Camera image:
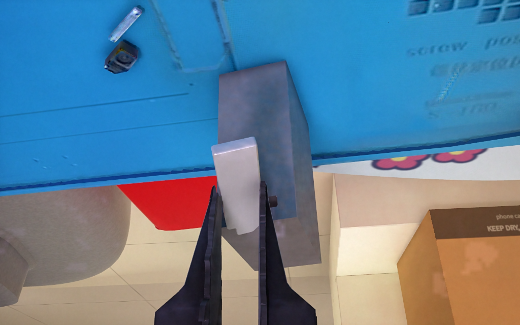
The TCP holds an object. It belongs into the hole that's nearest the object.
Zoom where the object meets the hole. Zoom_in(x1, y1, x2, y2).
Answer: zoom_in(140, 130, 310, 300)
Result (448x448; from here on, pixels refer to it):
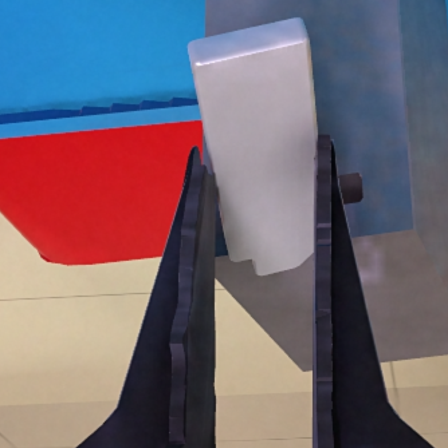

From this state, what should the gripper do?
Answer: Swing the object's tail end 12 deg left and 10 deg down in the image, pivoting on its leading end. Turn it 14 deg clockwise, as seen from its tail end. Shift the object 3.0 mm right and 9.9 mm up in the image. Then slide it straight in.

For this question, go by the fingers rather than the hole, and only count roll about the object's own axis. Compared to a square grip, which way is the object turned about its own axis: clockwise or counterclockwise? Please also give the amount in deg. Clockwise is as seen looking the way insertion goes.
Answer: counterclockwise, 15 deg
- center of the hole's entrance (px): [315, 193]
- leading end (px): [280, 260]
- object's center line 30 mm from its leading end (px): [257, 93]
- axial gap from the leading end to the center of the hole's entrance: 3.9 mm
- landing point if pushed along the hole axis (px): [290, 273]
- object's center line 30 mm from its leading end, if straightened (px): [187, 143]
